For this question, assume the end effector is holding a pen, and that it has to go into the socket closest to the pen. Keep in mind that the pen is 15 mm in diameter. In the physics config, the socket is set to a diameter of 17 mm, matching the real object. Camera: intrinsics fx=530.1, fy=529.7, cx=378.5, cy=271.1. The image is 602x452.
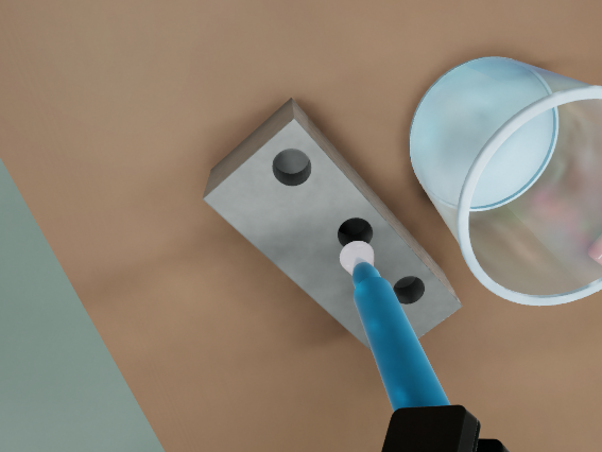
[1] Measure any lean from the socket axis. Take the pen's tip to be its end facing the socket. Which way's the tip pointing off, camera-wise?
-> Away from the camera.

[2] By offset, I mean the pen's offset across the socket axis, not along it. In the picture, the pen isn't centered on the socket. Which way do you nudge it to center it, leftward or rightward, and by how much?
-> Rightward, 2.4 mm

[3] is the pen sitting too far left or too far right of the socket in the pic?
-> too far left

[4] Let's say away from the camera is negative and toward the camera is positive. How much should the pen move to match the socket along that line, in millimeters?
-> -4.0 mm

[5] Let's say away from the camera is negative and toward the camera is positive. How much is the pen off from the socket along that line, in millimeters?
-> +4.0 mm

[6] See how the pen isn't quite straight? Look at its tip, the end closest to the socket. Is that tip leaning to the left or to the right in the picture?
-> Left
